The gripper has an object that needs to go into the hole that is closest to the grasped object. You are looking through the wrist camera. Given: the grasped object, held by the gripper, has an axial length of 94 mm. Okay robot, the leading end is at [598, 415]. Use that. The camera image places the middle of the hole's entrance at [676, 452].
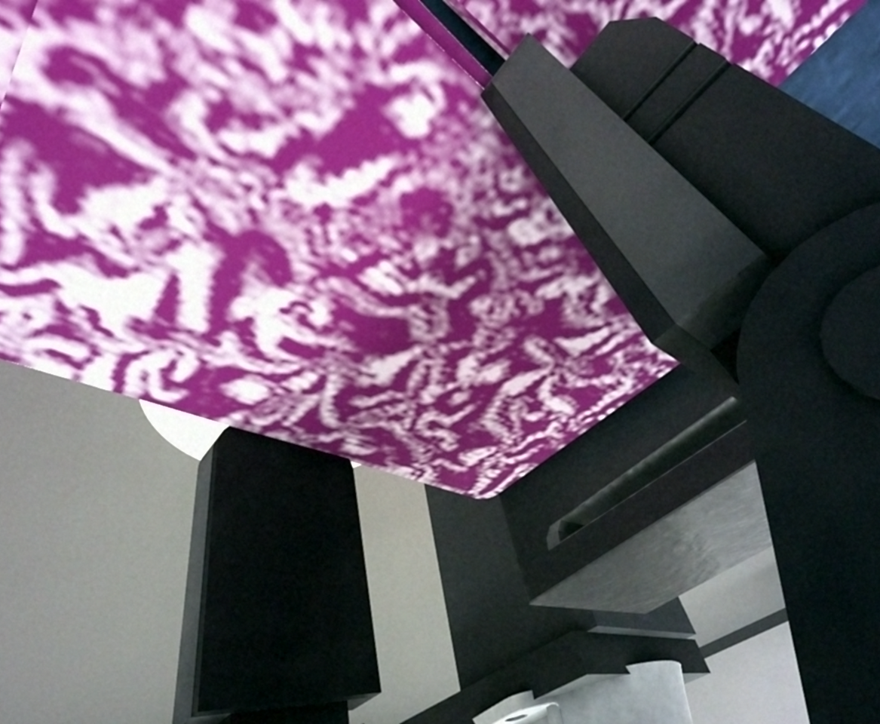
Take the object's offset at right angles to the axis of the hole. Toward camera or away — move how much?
12 mm toward the camera.
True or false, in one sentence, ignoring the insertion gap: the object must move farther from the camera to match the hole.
False, it must not move farther from the camera.
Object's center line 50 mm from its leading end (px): [369, 304]
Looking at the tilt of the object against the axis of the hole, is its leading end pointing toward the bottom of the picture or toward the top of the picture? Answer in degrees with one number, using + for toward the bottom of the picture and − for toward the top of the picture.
2
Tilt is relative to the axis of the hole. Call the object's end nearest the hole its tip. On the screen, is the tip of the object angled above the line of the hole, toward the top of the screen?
No
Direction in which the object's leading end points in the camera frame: [0.73, 0.35, 0.59]
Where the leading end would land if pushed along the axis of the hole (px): [627, 427]
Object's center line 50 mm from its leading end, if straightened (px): [362, 314]
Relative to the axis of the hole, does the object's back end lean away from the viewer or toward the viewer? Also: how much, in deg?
Toward, 1 deg
